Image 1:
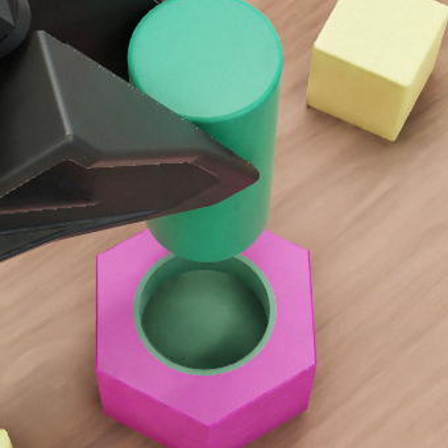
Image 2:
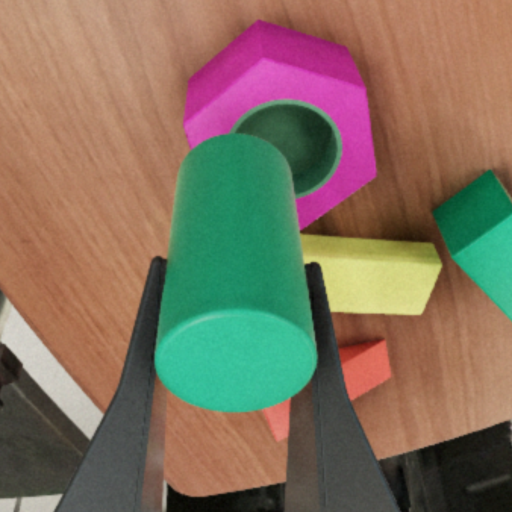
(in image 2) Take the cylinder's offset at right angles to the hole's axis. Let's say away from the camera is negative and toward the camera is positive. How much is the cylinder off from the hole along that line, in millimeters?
+6.8 mm
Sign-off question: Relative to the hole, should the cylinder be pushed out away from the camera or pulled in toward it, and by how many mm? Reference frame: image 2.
Out away from the camera, 6.8 mm
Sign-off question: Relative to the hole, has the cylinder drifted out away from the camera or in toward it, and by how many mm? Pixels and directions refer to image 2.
In toward the camera, 6.8 mm
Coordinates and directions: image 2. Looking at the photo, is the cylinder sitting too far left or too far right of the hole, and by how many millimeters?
Too far left, 14.2 mm
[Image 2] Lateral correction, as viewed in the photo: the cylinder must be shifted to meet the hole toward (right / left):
Right
